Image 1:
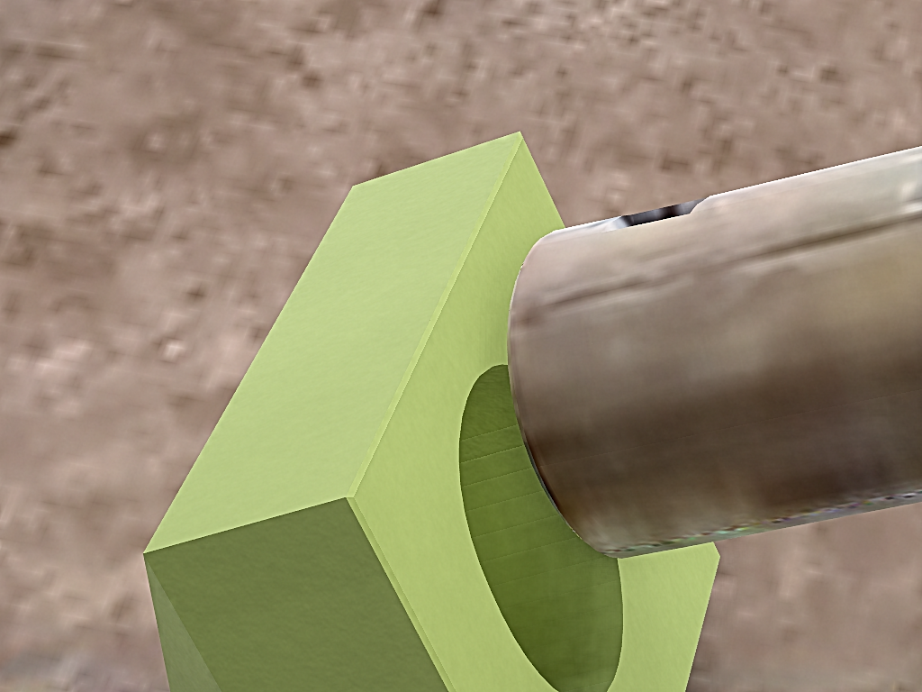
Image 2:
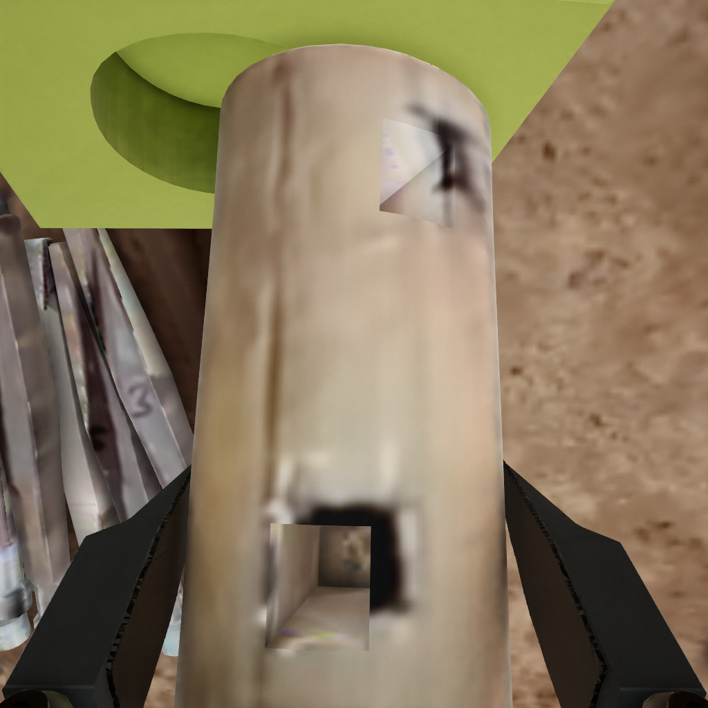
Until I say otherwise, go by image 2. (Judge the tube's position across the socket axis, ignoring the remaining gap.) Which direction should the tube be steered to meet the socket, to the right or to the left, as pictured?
It should be steered to the left.
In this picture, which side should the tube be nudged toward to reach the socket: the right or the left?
It should be nudged toward the left.
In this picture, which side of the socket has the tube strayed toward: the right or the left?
It has strayed toward the right.
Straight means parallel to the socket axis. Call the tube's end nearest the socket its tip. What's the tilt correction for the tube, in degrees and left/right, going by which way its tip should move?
6° left
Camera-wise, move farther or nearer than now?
Farther
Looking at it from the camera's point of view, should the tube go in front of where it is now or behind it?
behind
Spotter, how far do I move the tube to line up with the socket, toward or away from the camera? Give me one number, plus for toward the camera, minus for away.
-7.2 mm
